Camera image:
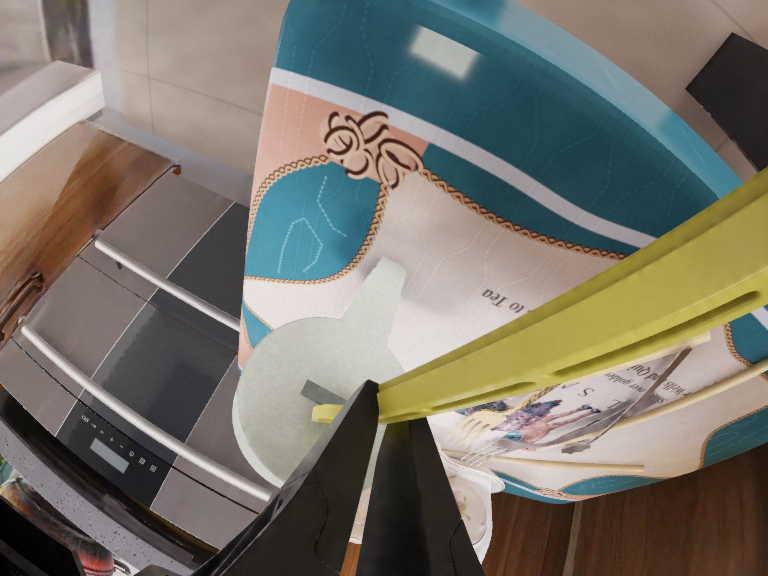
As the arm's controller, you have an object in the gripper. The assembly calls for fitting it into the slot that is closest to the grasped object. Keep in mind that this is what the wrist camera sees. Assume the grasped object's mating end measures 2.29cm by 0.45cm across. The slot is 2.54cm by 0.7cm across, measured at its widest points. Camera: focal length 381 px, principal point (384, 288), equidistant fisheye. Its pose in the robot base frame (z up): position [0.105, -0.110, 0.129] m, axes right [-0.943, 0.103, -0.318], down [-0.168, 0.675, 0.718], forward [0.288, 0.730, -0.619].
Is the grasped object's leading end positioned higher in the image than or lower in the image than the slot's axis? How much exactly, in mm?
7.1 mm lower
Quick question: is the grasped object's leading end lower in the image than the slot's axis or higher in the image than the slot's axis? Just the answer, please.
Lower
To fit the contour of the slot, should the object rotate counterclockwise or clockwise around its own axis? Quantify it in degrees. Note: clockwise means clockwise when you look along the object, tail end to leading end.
18.4° clockwise
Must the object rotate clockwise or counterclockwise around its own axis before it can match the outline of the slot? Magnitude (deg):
18.4° clockwise
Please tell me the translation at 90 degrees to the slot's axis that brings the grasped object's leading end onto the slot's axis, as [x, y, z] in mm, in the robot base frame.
[3.5, -2.2, -6.1]
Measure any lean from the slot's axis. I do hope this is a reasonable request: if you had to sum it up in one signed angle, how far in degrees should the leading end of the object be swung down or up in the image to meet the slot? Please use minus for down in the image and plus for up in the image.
-6.4°
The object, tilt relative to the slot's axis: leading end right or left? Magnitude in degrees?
2.3° right
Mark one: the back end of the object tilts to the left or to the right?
left
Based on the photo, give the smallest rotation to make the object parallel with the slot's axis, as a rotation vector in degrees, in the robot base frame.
[6, -4, 0]
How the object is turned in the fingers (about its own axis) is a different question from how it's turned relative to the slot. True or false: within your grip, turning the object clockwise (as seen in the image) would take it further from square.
False
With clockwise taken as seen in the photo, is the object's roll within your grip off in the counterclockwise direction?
Yes
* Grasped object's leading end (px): (337, 419)
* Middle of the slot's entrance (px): (332, 402)
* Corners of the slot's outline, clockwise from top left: (307, 378), (364, 409), (357, 424), (299, 394)
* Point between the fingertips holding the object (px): (391, 395)
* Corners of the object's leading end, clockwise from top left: (312, 409), (364, 417), (363, 428), (310, 420)
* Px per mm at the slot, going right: 2.5
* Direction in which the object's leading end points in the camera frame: [-0.38, 0.39, 0.84]
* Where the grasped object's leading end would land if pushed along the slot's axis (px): (336, 420)
